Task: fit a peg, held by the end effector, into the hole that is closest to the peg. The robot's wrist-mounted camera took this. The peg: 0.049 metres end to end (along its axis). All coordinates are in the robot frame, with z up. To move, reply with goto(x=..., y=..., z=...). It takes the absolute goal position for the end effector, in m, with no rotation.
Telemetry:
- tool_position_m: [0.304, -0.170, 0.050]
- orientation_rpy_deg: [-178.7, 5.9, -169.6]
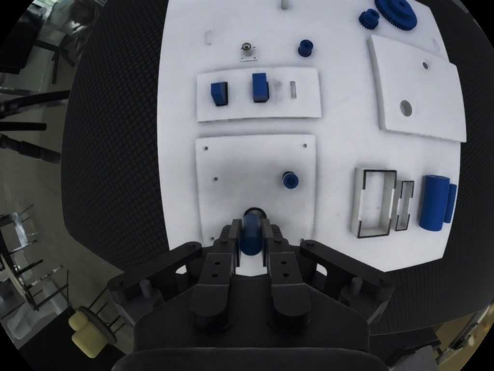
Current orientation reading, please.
[-178.7, 5.9, -169.6]
